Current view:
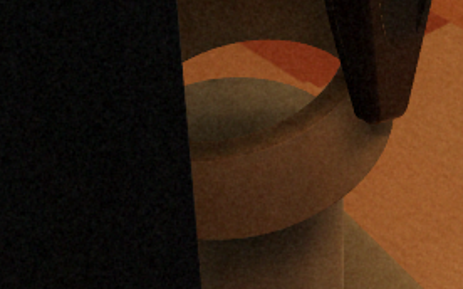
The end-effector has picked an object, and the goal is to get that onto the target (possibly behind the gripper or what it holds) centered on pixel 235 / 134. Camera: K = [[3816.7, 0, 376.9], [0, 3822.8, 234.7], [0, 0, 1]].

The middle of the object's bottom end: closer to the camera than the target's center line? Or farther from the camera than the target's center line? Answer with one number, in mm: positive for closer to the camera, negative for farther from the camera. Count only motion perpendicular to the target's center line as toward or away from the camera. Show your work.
Bottom at (245, 128), target at (235, 134)
Gap along the axis ≈ 5.4 mm
Pushed straight on, it lands at (245, 162)
Its miss has a component of 28.5 px closer to the camera
Scale that way ≈ 4.23 px/mm
Offset = 28.5 / 4.23 = 6.7 mm
=> +6.7
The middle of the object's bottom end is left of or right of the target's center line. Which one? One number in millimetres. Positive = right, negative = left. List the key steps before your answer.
Bottom at (245, 128), target at (235, 134)
Gap along the axis ≈ 5.4 mm
Pushed straight on, it lands at (245, 162)
Its miss has a component of 9.4 px right
Scale that way ≈ 7.49 px/mm
Offset = 9.4 / 7.49 = 1.3 mm
=> +1.3
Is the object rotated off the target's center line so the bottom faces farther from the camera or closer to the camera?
farther
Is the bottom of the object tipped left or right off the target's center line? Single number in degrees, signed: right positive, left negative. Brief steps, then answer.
Bottom at (245, 128)
10 mm back along its center line: (229, 75)
If it were straight, that would be at (243, 65)
The difference has a component of 14.2 px left
At about 7.68 px/mm, that's 14.2 / 7.68 = 1.8 mm
Its tail end leans asin(1.8 / 10) = 10° that way, so its bottom points right
=> +10
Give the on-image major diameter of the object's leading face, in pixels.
304 px
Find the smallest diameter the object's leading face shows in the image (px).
211 px
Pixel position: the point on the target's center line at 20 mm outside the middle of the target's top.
(233, 8)
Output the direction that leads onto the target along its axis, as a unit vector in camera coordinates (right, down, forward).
[0.00, 0.81, 0.58]
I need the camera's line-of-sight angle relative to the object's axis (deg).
46°
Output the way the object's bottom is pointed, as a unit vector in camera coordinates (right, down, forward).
[0.17, 0.67, 0.72]
